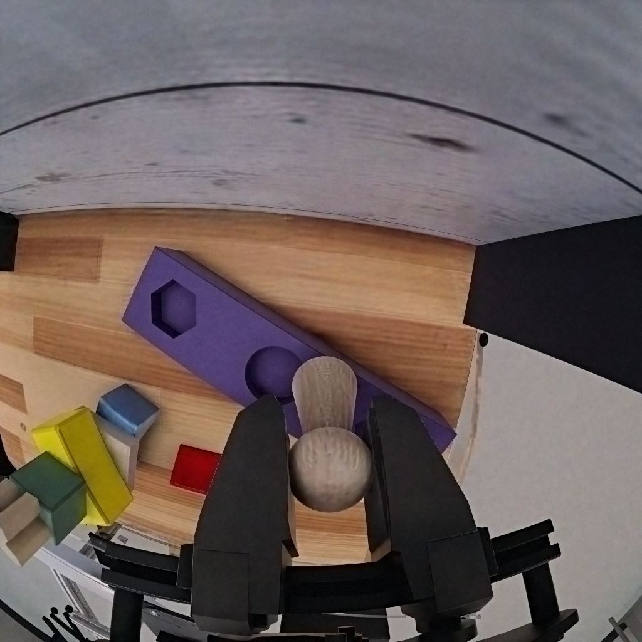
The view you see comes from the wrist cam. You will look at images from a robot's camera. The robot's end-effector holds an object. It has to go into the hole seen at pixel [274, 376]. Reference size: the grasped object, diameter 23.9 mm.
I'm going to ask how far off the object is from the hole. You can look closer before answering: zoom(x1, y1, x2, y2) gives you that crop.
zoom(210, 260, 480, 530)
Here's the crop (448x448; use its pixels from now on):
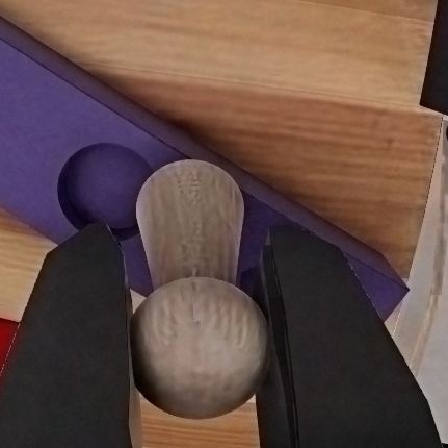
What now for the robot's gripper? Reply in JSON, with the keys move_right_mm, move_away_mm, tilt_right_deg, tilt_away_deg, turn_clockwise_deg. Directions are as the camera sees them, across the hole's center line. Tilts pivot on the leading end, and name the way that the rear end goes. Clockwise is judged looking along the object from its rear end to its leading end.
{"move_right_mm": -20.4, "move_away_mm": 11.7, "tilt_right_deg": -4, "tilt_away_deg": -3, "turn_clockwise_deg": 0}
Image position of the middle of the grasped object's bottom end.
(190, 209)
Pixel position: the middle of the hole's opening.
(107, 193)
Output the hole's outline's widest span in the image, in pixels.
104 px
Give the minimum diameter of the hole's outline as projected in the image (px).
97 px
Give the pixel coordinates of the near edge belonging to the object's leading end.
(207, 161)
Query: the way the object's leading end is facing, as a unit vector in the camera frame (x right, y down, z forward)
[-0.01, -0.19, 0.98]
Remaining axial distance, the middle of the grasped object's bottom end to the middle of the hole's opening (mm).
26 mm
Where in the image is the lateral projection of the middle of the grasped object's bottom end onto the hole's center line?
(88, 226)
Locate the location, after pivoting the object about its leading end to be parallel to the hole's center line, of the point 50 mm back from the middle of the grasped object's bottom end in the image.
(182, 328)
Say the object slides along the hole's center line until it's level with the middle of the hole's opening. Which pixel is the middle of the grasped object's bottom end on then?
(192, 178)
